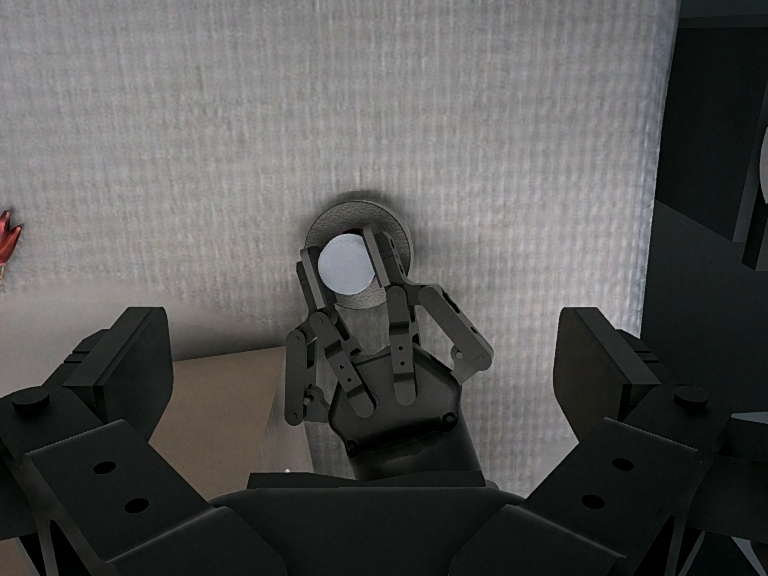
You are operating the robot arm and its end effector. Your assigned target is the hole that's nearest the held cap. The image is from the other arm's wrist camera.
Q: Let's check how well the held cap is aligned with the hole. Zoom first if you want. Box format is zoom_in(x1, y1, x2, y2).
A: zoom_in(310, 210, 410, 310)
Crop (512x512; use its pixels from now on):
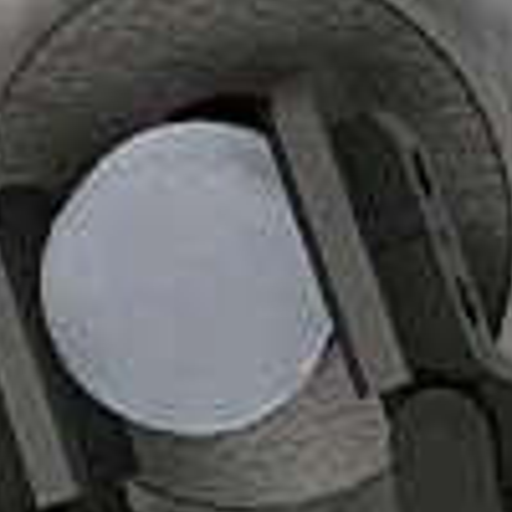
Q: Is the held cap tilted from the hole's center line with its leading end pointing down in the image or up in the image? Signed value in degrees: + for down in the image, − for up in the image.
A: -9.7
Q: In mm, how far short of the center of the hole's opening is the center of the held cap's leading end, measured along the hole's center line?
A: Unclear from nearly end-on: probably 4 to 48 mm. A side view would help.
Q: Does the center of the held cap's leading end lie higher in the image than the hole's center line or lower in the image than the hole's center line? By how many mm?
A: lower, 0.7 mm
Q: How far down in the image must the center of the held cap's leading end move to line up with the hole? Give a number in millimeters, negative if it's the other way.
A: -0.7
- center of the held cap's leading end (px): (208, 256)
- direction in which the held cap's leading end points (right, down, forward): [0.13, -0.33, 0.93]
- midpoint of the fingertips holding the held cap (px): (163, 191)
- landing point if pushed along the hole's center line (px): (234, 242)
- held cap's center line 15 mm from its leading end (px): (185, 294)
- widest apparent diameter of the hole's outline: 287 px
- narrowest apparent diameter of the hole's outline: 273 px
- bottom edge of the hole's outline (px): (238, 377)
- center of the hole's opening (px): (237, 236)
